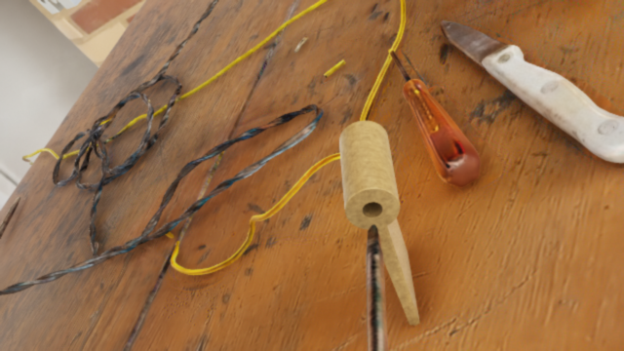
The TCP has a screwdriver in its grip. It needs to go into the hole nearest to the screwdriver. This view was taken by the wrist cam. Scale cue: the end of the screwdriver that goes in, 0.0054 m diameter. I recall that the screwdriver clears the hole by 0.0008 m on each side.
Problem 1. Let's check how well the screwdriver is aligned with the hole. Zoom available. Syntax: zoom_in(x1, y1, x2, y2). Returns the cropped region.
zoom_in(330, 170, 430, 270)
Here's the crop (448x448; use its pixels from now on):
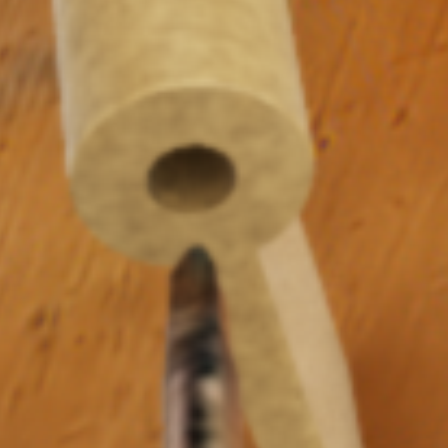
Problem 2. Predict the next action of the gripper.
Swing the screwdriver's rear end 3° to the right and 10° further from the camera, pivoting on its leading end. Then push it straight in.
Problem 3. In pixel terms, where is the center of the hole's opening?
[191, 179]
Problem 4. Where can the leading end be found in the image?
[196, 249]
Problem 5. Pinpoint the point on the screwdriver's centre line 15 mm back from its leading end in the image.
[201, 366]
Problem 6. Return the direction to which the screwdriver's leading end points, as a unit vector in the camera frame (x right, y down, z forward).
[0.06, -0.49, 0.87]
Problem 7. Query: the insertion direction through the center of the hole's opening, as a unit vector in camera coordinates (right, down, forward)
[-0.02, -0.63, 0.78]
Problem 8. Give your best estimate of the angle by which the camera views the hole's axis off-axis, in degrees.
42°
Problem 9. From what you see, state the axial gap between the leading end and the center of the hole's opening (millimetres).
7.9 mm
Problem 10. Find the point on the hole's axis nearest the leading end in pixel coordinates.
[200, 249]
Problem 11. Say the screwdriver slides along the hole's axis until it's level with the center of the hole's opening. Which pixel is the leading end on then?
[188, 179]
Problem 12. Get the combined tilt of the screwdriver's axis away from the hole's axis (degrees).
10°
